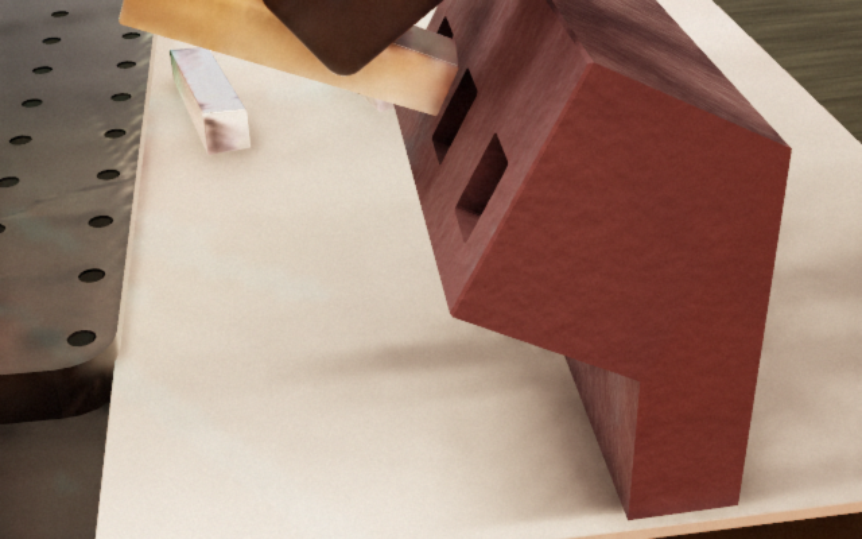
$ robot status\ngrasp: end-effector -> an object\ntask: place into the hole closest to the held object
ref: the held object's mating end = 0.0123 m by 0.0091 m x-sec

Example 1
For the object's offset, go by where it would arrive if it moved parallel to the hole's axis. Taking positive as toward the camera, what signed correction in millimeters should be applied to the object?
+1.5 mm
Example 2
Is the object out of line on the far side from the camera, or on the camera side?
On the far side from the camera, 1.5 mm.
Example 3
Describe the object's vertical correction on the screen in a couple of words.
Move it down
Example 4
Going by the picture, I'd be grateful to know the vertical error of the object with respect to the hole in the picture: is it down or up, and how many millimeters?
Up, 5.7 mm
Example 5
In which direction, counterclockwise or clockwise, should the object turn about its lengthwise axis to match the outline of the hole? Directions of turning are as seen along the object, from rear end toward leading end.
Counterclockwise
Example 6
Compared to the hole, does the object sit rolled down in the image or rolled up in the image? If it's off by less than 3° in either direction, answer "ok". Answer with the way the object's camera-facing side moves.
Down
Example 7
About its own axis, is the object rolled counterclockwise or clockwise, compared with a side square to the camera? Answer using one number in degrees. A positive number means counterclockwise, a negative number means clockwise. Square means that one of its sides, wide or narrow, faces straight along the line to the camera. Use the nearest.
-30
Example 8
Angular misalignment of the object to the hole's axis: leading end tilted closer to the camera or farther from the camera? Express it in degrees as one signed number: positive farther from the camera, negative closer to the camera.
-2
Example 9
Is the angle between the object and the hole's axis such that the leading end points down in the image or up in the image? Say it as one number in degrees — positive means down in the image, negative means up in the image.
-5
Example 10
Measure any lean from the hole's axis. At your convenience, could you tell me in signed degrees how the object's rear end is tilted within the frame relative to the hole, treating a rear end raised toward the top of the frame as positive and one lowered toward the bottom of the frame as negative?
-5°
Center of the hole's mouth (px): [453, 116]
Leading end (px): [447, 78]
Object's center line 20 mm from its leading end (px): [341, 45]
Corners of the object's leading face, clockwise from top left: [458, 39], [461, 67], [437, 117], [434, 89]
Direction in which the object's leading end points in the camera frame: [0.93, 0.25, 0.28]
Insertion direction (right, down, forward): [0.89, 0.32, 0.32]
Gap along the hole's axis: 3.3 mm
